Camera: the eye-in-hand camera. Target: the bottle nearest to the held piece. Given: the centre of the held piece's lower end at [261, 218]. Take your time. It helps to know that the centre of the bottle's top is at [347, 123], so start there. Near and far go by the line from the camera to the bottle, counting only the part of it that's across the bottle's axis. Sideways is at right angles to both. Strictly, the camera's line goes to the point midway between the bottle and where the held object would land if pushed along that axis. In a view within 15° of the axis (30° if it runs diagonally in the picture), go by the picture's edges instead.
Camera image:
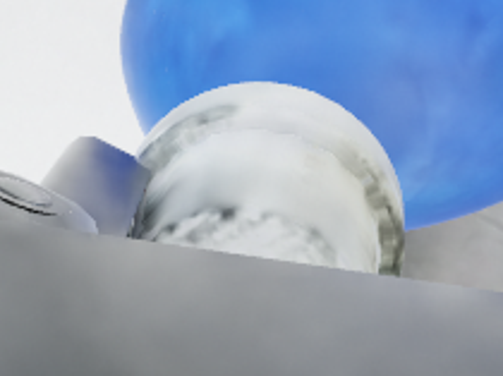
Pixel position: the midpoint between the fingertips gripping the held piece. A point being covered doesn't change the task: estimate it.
[215, 321]

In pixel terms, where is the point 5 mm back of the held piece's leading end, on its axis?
[257, 238]

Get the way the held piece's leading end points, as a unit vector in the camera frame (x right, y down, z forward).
[0.08, -0.40, 0.91]

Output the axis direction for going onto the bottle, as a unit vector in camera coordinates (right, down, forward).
[0.22, -0.47, 0.85]

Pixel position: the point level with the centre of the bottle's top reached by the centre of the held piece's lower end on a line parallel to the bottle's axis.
[312, 114]

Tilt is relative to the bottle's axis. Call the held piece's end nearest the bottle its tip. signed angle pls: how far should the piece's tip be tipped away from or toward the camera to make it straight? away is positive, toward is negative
-7.8°

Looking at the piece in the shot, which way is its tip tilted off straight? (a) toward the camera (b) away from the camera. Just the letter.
b

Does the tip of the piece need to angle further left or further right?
Further right

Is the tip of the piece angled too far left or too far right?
Too far left
